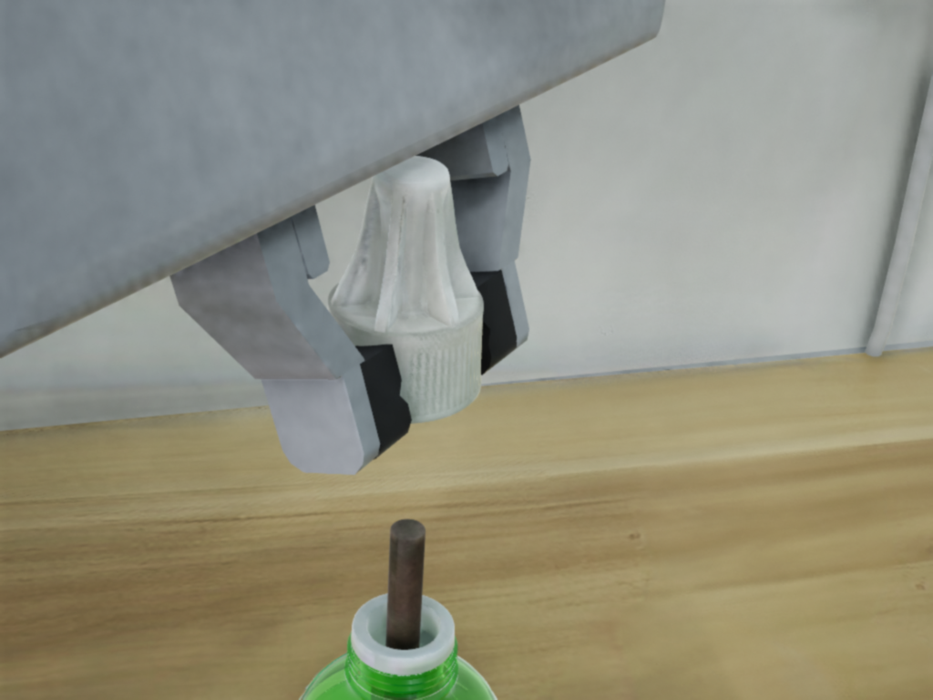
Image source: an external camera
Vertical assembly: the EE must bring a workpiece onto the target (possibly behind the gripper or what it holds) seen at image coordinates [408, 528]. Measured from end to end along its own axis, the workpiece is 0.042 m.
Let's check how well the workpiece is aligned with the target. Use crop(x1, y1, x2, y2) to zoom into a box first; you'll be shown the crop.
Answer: crop(200, 140, 680, 620)
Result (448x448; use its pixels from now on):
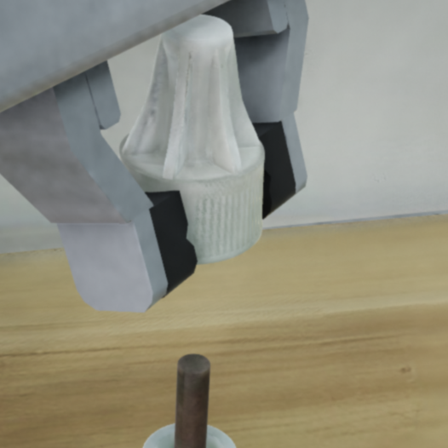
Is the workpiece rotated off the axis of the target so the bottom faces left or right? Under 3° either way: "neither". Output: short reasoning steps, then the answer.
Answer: Bottom at (188, 227)
30 mm back along its center line: (194, 86)
If it were straight, that would be at (194, 86)
The difference has a component of 0.6 px left
At about 5.45 px/mm, that's 0.6 / 5.45 = 0.1 mm
Its top leans asin(0.1 / 30) = 0° that way
Answer: neither
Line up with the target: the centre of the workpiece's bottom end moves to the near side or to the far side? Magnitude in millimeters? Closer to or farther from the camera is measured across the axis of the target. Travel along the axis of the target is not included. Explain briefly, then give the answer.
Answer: Bottom at (188, 227), target at (194, 362)
Gap along the axis ≈ 31.2 mm
Pushed straight on, it lands at (183, 356)
Its miss has a component of 6.1 px to the far side
Scale that way ≈ 2.91 px/mm
Offset = 6.1 / 2.91 = 2.1 mm
Answer: Near side, 2.1 mm
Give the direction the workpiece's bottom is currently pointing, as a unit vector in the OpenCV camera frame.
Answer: [-0.06, 0.88, 0.48]
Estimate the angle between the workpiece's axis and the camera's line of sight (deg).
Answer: 60°
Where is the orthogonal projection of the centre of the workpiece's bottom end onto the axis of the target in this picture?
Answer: (200, 233)
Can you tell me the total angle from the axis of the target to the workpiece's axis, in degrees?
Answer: 1°
